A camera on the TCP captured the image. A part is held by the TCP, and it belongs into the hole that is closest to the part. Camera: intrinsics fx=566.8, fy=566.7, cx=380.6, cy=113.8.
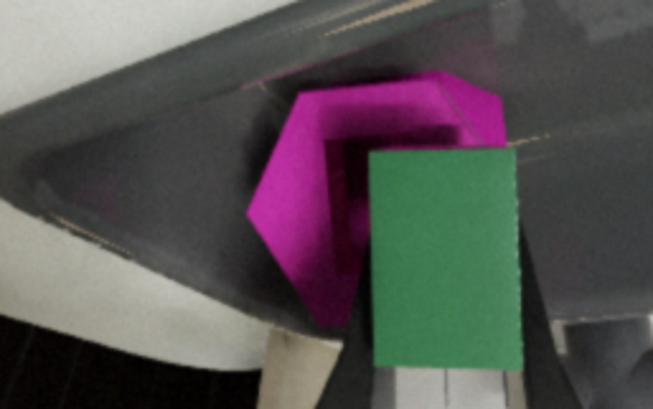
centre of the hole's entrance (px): (374, 204)
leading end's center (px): (446, 225)
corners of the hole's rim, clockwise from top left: (323, 139), (414, 131), (428, 270), (335, 275)
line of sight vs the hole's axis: 13.6°

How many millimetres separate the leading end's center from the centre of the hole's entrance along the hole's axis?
Hard to tell from nearly end-on: about 9 to 26 mm. A look from the side would settle it.
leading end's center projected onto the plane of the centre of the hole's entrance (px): (452, 211)

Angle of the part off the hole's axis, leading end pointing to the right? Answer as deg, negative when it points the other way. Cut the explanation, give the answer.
-3.0

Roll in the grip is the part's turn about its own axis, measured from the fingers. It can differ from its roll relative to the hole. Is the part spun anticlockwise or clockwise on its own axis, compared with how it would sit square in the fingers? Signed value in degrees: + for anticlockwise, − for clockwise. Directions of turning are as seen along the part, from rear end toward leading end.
0.6

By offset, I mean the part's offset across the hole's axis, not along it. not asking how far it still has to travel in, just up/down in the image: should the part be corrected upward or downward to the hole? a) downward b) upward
b

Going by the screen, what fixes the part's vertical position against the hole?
Bring it higher

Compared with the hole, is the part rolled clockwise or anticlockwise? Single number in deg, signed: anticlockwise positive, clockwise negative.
-3.7

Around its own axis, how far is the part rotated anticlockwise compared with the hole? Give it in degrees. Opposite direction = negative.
-3.7
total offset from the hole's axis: 21.9 mm
